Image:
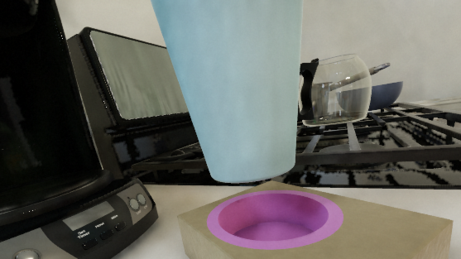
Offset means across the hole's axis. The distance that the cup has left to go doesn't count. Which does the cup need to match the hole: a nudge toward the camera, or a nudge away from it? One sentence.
It needs a nudge toward the camera.

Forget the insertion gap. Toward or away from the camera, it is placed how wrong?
Too far away from the camera

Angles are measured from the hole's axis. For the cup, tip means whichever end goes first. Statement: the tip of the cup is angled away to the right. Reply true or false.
true

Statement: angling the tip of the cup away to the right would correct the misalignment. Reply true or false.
false

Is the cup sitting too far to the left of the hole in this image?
Yes

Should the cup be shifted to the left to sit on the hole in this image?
No

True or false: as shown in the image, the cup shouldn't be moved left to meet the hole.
True
